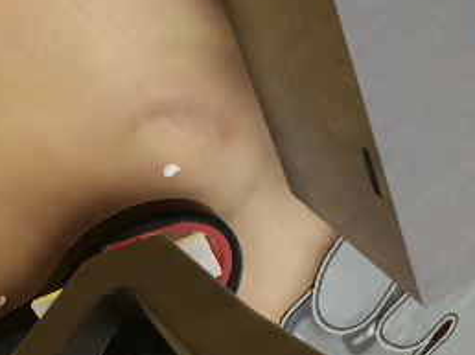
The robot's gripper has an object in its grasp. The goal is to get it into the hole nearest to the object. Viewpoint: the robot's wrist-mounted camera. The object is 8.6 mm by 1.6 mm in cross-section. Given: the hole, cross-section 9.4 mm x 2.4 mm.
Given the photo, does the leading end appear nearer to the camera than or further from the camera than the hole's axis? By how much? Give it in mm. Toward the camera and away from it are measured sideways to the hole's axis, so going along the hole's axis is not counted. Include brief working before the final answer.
Leading end at [212, 252], hole at [371, 172]
Gap along the axis ≈ 26.7 mm
Pushed straight in, it lands at [352, 175]
Its miss has a component of 18.1 px further from the camera
Scale that way ≈ 2.06 px/mm
Offset = 18.1 / 2.06 = 8.8 mm
=> 8.8 mm further
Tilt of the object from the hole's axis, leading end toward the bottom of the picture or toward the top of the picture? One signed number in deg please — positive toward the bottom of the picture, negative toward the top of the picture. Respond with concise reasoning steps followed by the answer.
Leading end at [212, 252]
10 mm back along its center line: [155, 276]
If it were straight, that would be at [157, 282]
The difference has a component of 6.9 px toward the top of the picture
At about 6.29 px/mm, that's 6.9 / 6.29 = 1.1 mm
Its back end leans asin(1.1 / 10) = 6° that way, so its leading end points toward the bottom of the picture
=> 6
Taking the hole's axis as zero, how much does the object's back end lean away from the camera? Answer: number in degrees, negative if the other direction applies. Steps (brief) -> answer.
If it were straight, the object would be seen about 82° from end-on
It's seen about 94° from end-on
Its back end leans 94 - 82 = 12° further from the camera, so its leading end points nearer to the camera
=> 12
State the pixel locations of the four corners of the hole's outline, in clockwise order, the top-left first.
[359, 144], [368, 149], [382, 199], [374, 193]
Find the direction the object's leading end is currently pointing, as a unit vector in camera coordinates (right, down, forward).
[0.92, -0.39, -0.05]
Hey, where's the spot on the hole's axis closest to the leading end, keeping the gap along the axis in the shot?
[222, 254]
